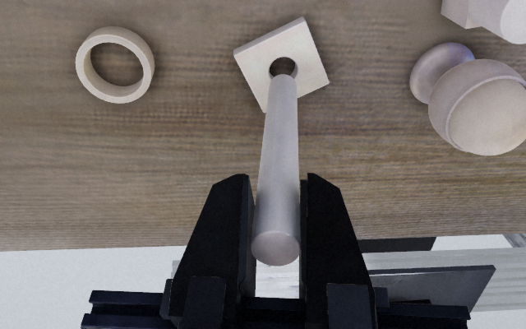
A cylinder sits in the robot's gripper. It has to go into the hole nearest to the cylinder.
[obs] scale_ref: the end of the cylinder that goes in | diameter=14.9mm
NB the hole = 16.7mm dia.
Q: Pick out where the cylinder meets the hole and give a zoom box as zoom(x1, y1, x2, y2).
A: zoom(210, 10, 350, 150)
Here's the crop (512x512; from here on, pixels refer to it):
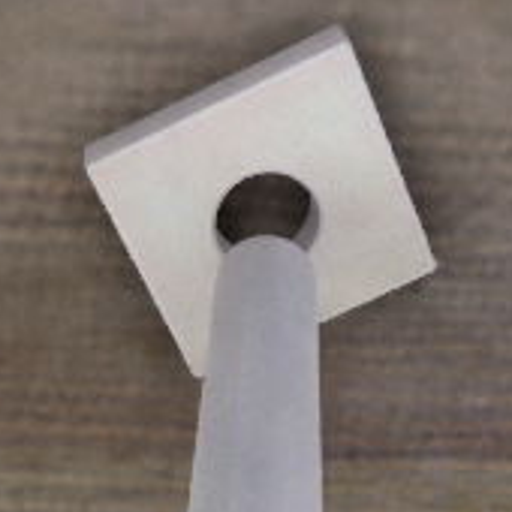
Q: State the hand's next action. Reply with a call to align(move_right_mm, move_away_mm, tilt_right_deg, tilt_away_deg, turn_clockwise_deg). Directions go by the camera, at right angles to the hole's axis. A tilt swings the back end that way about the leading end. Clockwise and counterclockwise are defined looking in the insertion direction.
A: align(3.0, 4.4, 9, 4, 0)
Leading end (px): x=265, y=282
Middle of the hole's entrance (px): x=267, y=224
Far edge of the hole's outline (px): x=282, y=270
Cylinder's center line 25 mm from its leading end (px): x=259, y=361
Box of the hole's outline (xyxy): [216, 173, 319, 273]
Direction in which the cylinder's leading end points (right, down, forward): [0.07, -0.57, 0.82]
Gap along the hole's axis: 29.0 mm
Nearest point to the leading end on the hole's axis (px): x=293, y=302
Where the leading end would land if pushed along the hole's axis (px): x=242, y=206
